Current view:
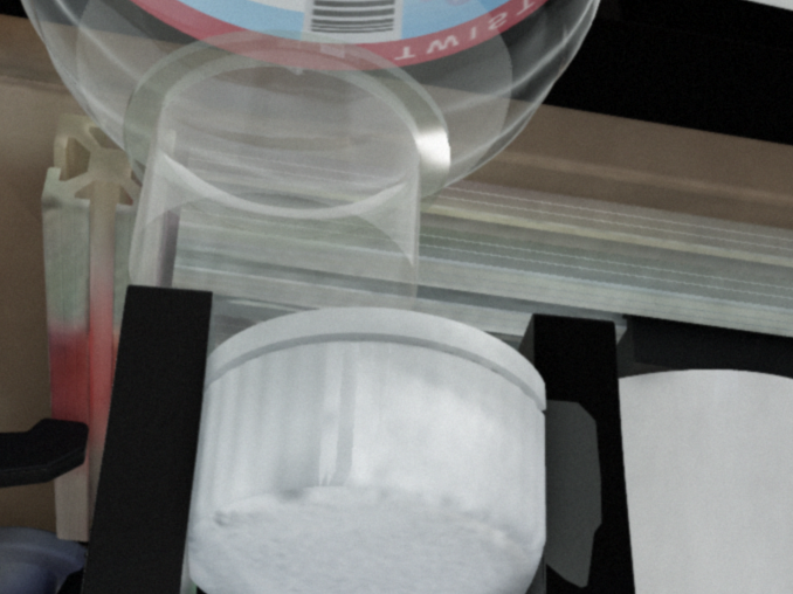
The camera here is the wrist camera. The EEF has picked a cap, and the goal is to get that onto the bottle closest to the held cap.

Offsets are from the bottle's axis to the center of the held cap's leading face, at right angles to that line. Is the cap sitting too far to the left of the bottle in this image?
No
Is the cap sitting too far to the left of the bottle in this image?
No
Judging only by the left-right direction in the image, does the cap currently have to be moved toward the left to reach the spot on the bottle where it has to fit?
Yes
